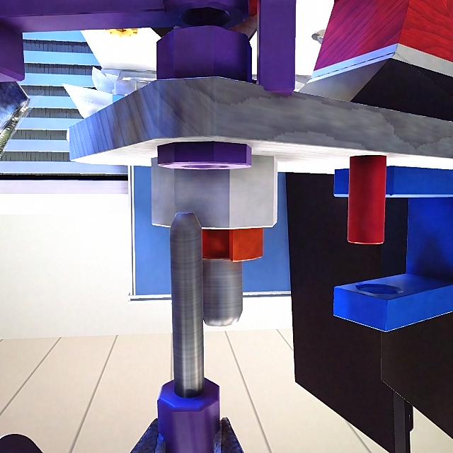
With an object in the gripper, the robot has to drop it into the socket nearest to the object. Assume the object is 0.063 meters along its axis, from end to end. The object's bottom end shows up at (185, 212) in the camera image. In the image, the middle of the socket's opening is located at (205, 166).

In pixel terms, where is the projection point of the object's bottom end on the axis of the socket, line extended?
(205, 213)
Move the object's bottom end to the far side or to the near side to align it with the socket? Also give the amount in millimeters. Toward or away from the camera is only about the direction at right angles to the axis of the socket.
Can't tell exactly from this view: probably between 13.0 mm to the near side and 1.0 mm to the near side. A closer look or another angle would help.
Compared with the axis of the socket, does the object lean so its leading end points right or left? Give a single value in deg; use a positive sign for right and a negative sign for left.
-1
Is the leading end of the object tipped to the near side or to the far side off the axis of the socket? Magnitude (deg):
5 degrees to the near side
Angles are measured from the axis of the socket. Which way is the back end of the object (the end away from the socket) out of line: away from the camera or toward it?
Away from the camera
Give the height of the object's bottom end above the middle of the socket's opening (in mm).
9.6
